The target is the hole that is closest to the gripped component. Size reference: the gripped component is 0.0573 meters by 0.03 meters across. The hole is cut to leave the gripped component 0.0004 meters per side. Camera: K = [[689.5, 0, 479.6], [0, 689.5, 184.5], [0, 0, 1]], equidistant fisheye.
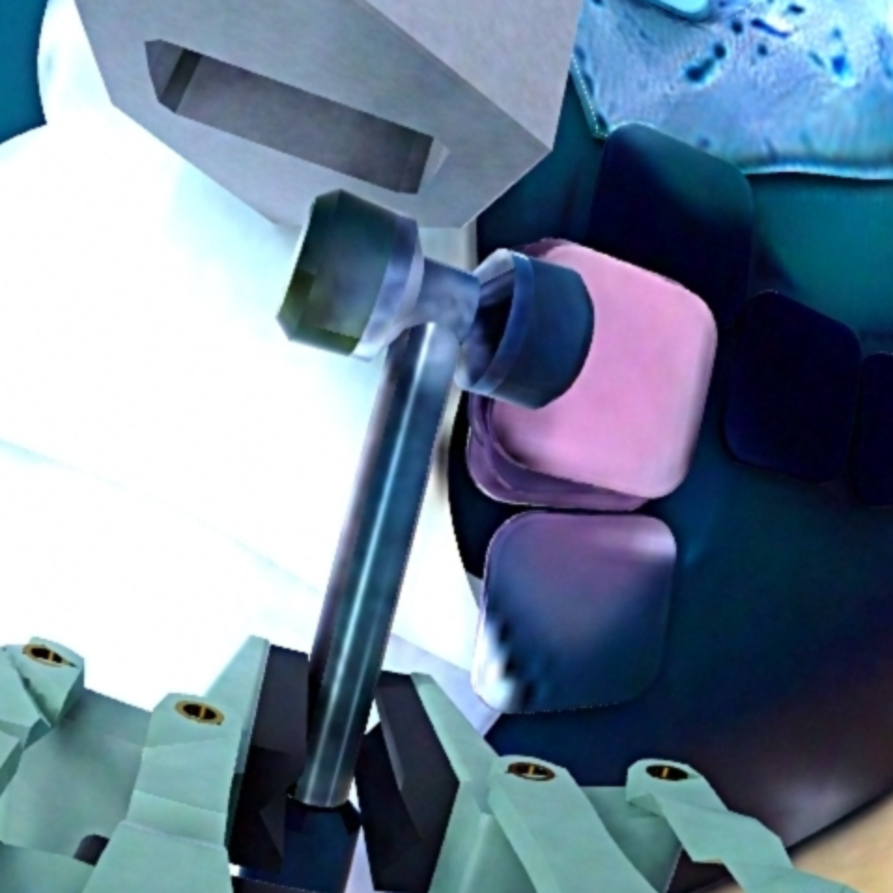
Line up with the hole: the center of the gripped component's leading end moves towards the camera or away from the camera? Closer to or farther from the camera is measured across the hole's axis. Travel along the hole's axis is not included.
towards
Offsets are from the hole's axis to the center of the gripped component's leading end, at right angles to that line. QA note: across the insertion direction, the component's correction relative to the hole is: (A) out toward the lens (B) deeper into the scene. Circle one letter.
A
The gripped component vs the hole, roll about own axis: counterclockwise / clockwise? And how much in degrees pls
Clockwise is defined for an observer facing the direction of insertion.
clockwise, 3°
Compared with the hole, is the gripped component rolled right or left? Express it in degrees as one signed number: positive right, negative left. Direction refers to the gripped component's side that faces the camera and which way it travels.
3
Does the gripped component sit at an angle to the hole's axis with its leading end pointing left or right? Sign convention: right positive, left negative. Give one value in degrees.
-1
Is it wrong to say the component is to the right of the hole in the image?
No
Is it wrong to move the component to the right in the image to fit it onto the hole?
Yes
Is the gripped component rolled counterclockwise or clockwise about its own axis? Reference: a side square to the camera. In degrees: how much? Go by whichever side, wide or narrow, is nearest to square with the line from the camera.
clockwise, 15°
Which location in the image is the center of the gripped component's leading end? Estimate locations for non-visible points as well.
[454, 231]
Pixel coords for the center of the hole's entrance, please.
[289, 123]
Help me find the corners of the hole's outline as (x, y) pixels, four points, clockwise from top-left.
[140, 32], [457, 145], [415, 199], [158, 107]
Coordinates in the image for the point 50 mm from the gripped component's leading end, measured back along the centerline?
[390, 482]
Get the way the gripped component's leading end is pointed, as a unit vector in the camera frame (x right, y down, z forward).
[0.23, -0.90, 0.37]
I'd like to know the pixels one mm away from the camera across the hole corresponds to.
2.2
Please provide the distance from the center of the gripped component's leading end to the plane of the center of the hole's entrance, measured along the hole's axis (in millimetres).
7.0 mm
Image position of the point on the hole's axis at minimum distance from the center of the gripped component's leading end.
[276, 156]
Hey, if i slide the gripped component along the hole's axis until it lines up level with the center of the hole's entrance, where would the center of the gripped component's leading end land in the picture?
[462, 200]
